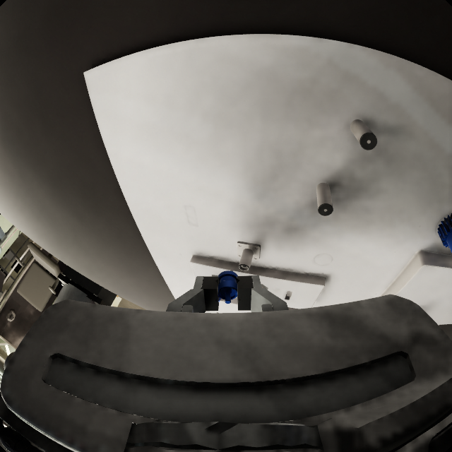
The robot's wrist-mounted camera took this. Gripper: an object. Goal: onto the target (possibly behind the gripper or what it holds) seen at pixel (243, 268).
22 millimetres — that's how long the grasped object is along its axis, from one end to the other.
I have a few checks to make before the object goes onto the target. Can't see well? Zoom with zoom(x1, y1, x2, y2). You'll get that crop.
zoom(180, 240, 280, 340)
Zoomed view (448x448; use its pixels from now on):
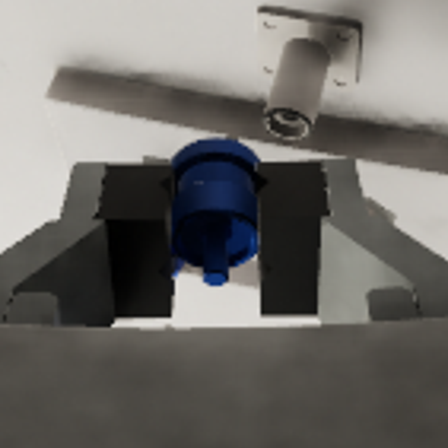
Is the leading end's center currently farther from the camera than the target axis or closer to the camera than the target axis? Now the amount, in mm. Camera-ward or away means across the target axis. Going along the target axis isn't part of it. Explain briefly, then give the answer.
Leading end at (215, 170), target at (286, 126)
Gap along the axis ≈ 10.6 mm
Pushed straight on, it lands at (233, 115)
Its miss has a component of 4.3 px farther from the camera
Scale that way ≈ 3.4 px/mm
Offset = 4.3 / 3.4 = 1.3 mm
So: Farther, 1.3 mm
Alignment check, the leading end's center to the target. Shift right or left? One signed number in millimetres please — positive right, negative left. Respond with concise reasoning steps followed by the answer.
Leading end at (215, 170), target at (286, 126)
Gap along the axis ≈ 10.6 mm
Pushed straight on, it lands at (233, 115)
Its miss has a component of 54.3 px left
Scale that way ≈ 6.25 px/mm
Offset = 54.3 / 6.25 = 8.7 mm
So: 8.7
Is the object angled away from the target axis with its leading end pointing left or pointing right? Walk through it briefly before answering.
Leading end at (215, 170)
20 mm back along its center line: (215, 268)
If it were straight, that would be at (178, 283)
The difference has a component of 31.1 px right
At about 7.07 px/mm, that's 31.1 / 7.07 = 4.4 mm
Its tail end leans asin(4.4 / 20) = 13° that way, so its leading end points left
So: Left
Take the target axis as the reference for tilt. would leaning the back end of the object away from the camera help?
yes
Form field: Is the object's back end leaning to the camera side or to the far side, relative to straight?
The back end leans 17° to the camera side.
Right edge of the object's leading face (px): (261, 176)
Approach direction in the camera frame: [0.27, -0.69, 0.67]
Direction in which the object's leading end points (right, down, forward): [0.01, -0.51, 0.86]
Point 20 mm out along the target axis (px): (256, 234)
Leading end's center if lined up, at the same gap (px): (271, 182)
